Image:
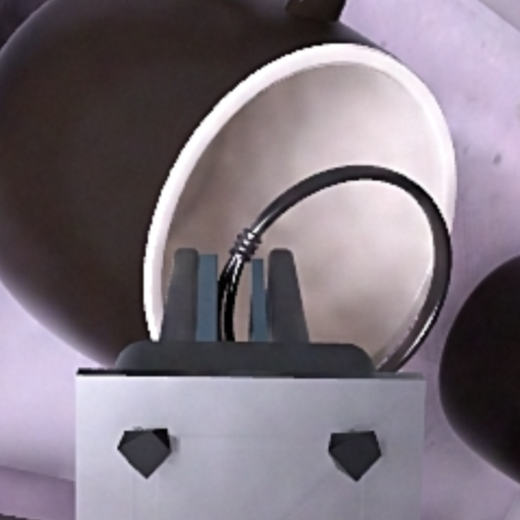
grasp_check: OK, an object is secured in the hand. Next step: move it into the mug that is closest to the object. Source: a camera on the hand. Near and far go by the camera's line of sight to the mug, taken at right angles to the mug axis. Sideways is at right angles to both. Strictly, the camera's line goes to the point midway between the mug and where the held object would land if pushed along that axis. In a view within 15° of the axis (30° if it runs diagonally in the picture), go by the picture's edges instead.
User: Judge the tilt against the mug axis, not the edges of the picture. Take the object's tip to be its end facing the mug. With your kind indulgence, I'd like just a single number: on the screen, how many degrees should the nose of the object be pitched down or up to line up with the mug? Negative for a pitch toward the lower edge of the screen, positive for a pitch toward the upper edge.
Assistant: -7°
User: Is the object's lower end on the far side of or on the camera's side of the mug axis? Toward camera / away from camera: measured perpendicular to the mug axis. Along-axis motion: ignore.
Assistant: Camera's side
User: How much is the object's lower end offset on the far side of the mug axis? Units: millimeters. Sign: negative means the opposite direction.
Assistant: -2.8
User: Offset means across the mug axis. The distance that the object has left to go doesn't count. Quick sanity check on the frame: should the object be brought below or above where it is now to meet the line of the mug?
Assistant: Above
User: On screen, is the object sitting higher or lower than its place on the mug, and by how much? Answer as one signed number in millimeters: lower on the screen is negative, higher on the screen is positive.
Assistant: -6.5 mm
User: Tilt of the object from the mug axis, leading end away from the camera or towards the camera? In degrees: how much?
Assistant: 6° away
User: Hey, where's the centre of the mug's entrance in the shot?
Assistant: [316, 242]
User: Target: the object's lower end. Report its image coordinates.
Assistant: [327, 289]
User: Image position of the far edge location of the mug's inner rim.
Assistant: [418, 297]
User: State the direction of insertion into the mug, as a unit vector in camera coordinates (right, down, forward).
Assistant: [-0.58, -0.30, 0.76]
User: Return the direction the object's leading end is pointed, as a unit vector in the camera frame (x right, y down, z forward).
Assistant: [-0.45, -0.37, 0.82]
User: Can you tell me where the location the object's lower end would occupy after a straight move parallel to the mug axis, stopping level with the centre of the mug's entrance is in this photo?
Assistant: [289, 268]
